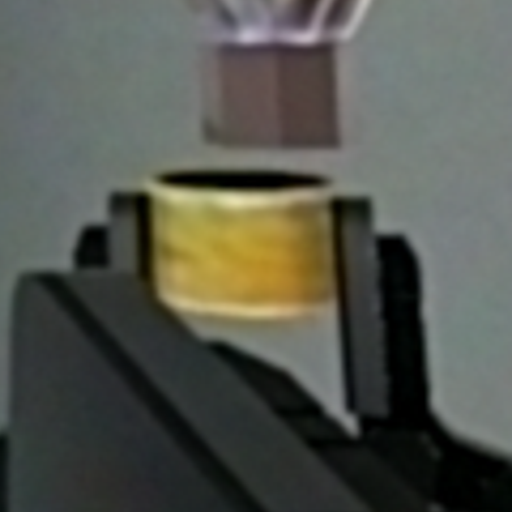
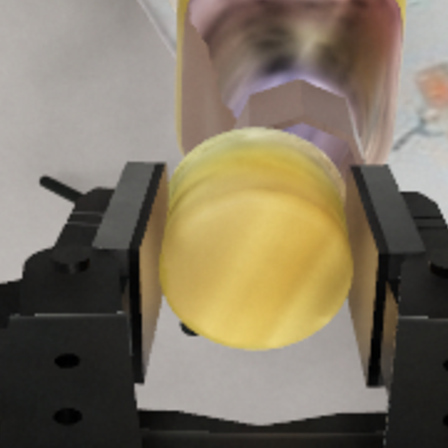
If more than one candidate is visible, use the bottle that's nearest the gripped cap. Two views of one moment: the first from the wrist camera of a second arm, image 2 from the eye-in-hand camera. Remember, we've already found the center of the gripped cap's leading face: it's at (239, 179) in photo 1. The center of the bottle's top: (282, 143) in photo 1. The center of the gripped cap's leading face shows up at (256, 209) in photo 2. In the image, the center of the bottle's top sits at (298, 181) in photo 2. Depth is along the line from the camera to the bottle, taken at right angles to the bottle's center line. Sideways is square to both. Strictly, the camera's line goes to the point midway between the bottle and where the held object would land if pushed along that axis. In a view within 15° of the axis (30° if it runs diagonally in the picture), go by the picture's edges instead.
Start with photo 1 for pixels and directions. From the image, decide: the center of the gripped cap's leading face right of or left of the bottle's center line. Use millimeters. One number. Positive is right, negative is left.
-7.5
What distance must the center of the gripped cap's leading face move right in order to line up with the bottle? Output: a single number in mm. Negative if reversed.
+7.5
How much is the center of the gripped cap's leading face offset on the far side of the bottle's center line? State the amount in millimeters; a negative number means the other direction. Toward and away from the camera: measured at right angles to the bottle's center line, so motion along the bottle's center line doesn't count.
+2.5
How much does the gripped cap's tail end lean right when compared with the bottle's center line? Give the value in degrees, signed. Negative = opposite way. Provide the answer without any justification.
+1
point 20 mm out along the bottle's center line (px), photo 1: (287, 253)
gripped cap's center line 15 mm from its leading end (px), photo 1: (244, 260)
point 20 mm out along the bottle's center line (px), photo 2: (302, 237)
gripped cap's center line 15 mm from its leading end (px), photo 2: (256, 255)
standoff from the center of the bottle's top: 7.1 mm
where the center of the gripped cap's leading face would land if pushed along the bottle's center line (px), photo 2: (256, 190)
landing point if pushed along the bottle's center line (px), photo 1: (237, 141)
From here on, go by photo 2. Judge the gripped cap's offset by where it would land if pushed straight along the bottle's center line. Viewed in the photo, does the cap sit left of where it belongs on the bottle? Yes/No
Yes
